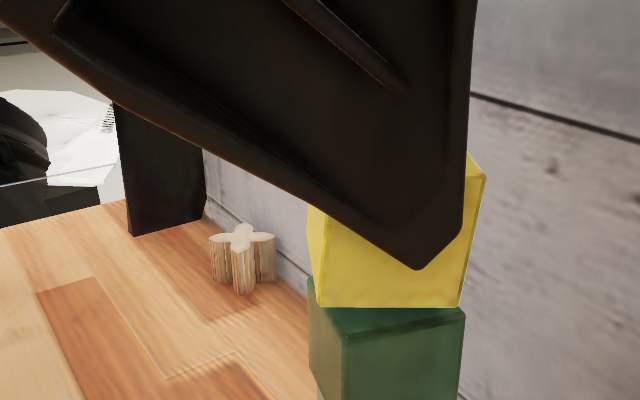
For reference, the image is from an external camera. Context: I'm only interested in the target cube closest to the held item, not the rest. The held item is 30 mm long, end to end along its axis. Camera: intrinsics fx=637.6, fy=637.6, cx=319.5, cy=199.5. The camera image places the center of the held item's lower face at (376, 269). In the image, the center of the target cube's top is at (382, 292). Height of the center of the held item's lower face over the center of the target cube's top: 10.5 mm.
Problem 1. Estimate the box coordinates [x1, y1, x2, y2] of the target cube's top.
[305, 254, 469, 340]

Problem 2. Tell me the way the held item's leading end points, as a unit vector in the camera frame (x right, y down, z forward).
[-0.08, 0.89, 0.45]

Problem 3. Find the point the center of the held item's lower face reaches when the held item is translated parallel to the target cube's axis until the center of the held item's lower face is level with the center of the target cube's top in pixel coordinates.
(376, 309)

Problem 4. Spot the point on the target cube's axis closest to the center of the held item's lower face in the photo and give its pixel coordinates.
(383, 253)

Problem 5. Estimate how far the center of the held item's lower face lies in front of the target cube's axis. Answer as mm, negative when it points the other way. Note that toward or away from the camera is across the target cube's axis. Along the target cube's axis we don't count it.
7.1

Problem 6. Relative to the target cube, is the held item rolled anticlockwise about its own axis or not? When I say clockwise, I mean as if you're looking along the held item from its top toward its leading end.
no

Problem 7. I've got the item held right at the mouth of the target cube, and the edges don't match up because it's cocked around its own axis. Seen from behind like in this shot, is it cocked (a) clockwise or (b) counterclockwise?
a

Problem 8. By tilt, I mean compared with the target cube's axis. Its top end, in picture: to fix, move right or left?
left

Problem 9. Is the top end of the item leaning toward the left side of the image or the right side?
Right side

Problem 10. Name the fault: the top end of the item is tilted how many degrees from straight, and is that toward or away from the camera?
2 degrees toward the camera

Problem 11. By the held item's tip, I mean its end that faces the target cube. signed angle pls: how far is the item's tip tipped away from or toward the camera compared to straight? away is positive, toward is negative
+2°

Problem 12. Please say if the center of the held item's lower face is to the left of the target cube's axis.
yes

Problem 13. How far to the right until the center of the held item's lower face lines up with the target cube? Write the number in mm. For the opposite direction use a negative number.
1.4
